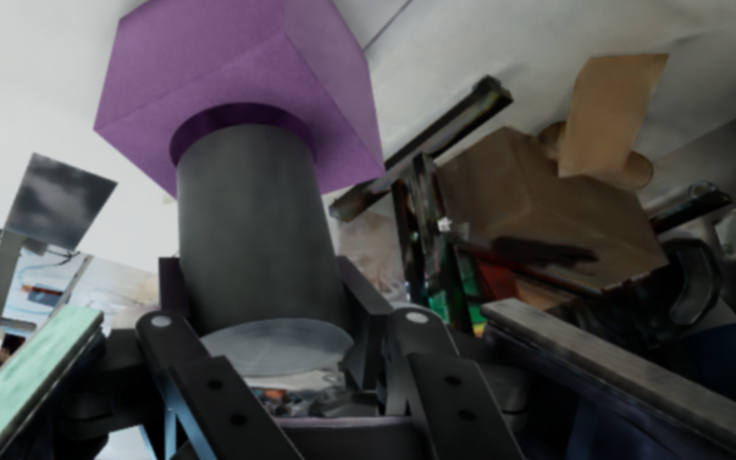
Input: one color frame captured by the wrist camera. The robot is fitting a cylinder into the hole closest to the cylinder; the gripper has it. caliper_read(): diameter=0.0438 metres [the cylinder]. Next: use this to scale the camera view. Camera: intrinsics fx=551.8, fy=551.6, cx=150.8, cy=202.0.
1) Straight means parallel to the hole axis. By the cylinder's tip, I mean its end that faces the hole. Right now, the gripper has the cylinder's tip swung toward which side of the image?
Left

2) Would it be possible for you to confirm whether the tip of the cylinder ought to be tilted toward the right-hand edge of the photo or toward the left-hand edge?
It ought to be tilted toward the right-hand edge.

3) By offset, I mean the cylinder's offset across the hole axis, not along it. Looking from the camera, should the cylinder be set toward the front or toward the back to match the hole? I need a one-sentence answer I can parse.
It should be set toward the front.

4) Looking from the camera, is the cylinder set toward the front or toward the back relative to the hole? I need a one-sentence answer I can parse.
It is set toward the back.
